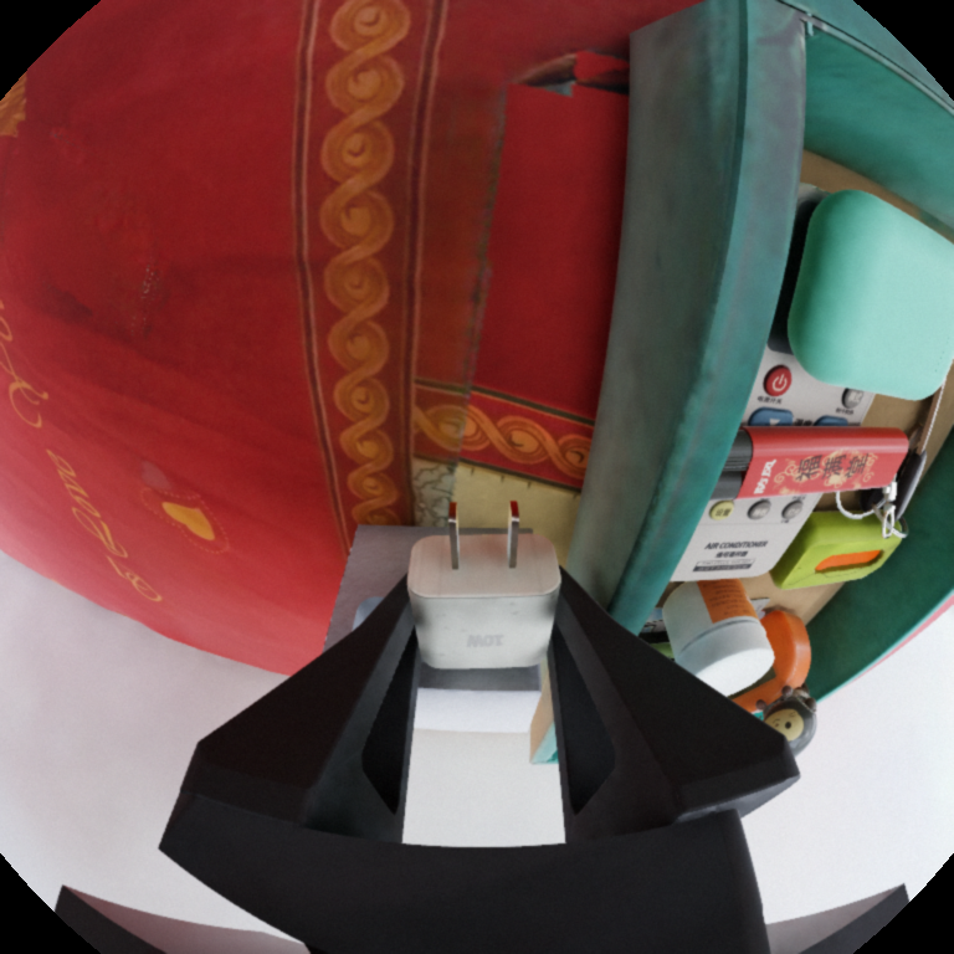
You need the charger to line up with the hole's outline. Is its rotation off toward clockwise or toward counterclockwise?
It's off toward counterclockwise.

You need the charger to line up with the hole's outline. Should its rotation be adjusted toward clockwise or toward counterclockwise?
It should be adjusted toward clockwise.

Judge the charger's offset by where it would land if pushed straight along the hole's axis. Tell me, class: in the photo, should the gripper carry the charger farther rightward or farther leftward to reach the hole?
It should carry it farther leftward.

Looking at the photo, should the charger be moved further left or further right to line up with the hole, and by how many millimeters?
Further left, 20.7 mm

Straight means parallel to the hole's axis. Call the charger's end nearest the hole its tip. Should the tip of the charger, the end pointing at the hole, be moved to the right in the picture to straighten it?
Yes

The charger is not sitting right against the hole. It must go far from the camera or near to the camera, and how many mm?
Far from the camera, by 10.4 mm.

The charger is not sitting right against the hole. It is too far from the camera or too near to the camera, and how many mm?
Too near to the camera, by 10.4 mm.

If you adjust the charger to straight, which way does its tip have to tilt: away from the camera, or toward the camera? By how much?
Away from the camera, 9 degrees

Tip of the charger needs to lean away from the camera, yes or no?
Yes

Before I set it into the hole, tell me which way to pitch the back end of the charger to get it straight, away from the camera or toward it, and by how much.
Toward the camera by 9°
